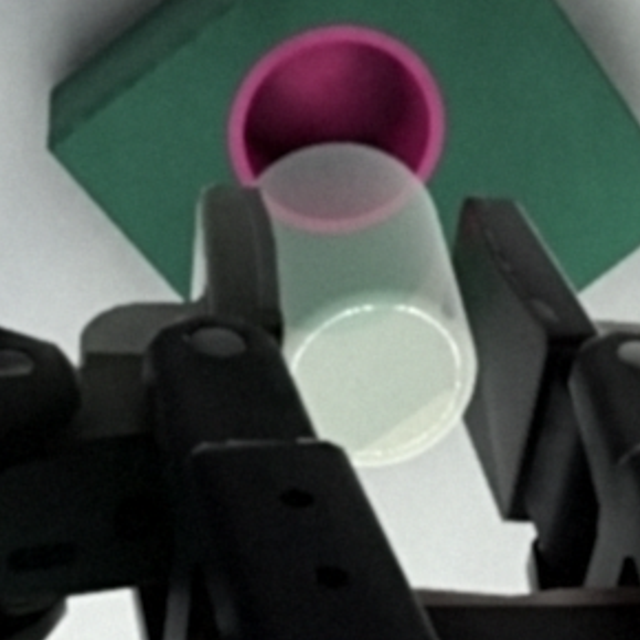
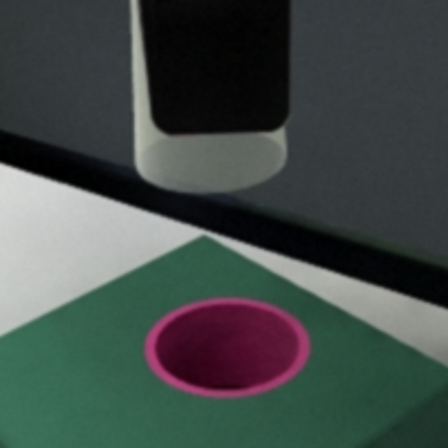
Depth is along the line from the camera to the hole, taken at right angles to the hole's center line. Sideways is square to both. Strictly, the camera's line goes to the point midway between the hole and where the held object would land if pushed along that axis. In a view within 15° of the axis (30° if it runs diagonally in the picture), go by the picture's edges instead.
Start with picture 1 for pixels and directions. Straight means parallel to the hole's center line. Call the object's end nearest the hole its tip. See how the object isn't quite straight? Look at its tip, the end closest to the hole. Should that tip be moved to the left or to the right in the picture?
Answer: Left
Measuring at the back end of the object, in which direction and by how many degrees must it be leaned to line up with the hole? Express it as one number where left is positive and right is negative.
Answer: -3°
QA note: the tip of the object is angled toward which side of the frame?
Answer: Right
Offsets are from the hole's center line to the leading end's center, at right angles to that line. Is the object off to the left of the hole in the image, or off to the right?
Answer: It's off to the left.
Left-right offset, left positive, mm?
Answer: 6.7 mm
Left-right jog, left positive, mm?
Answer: -6.7 mm
